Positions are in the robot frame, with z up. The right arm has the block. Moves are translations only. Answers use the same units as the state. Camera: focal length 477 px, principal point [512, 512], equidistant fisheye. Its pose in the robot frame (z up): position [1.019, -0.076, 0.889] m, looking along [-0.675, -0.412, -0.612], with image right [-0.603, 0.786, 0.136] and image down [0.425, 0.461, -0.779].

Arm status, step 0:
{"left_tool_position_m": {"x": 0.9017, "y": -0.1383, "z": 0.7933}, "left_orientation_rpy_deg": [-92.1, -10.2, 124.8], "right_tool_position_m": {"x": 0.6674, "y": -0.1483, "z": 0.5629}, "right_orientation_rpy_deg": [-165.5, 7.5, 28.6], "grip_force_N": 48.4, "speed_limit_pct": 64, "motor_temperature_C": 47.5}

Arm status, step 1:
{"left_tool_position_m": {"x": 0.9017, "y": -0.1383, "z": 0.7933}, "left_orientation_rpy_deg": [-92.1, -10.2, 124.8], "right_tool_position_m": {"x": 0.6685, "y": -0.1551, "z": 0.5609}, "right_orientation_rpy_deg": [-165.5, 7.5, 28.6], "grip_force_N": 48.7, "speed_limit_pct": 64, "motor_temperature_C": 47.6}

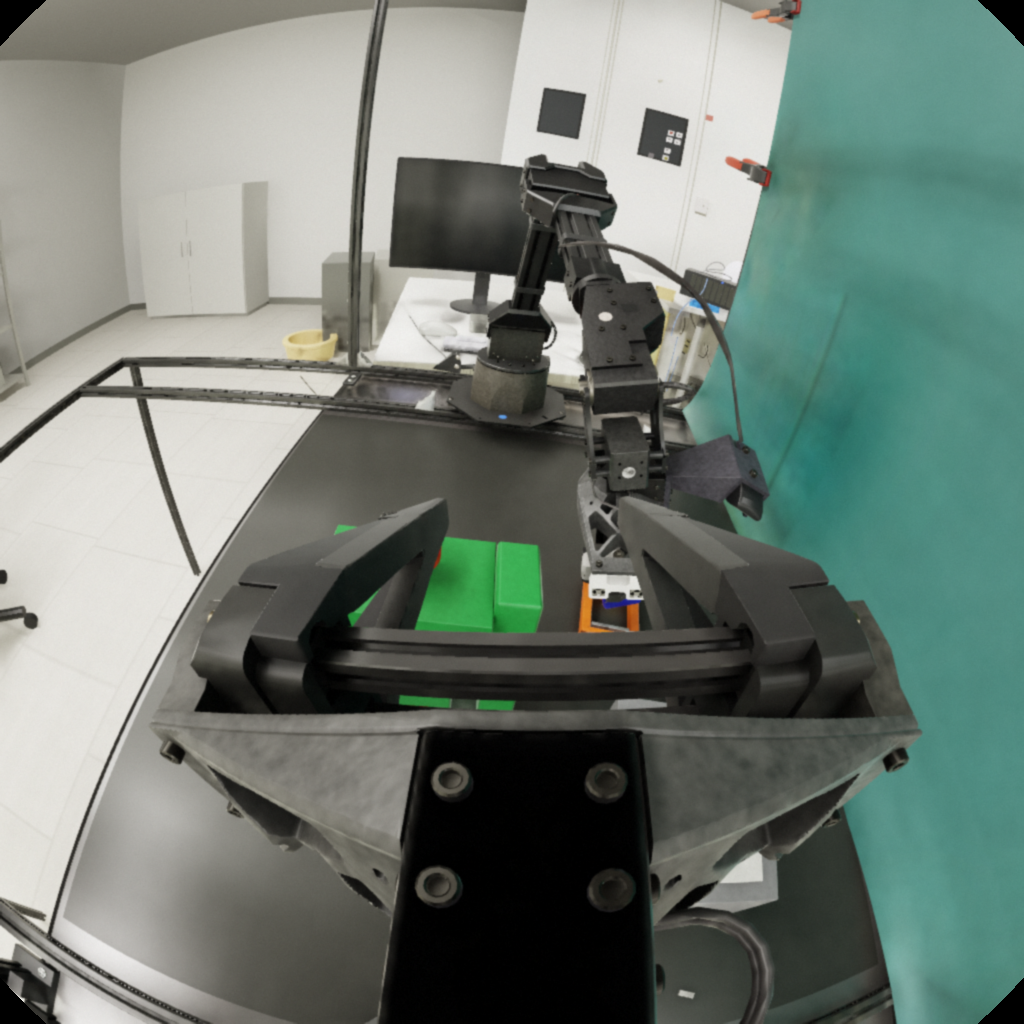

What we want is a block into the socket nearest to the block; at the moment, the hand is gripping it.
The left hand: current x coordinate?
0.9017 m
